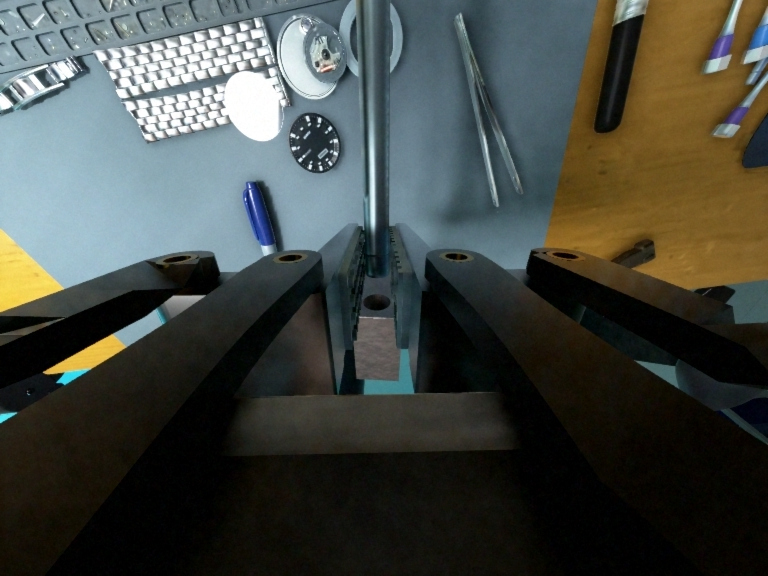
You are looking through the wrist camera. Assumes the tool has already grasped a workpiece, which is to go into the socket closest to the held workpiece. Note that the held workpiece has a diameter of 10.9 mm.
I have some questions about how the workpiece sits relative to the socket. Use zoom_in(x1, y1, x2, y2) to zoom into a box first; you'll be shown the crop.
zoom_in(300, 200, 460, 360)
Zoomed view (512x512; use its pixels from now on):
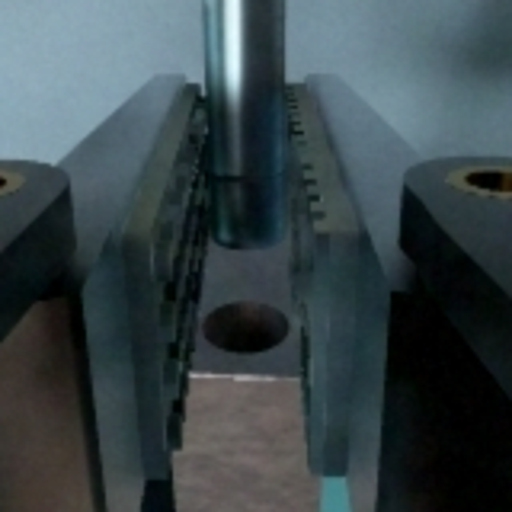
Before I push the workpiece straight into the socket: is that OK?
No. Tilt the workpiece's back end 9° towards the camera, pivoting on its leading end. Then push it straight in.
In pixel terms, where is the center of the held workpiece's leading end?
[247, 237]
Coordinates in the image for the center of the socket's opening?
[245, 326]
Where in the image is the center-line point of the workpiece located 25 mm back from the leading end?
[245, 62]
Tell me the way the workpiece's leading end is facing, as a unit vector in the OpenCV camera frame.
[0.00, 0.91, 0.41]
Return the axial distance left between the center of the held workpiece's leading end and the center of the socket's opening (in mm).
16 mm
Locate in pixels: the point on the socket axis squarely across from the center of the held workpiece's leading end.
[245, 237]
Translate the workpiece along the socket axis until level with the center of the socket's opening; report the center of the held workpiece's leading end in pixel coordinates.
[248, 326]
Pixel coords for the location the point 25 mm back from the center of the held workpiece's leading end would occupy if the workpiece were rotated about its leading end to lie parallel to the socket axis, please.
[246, 69]
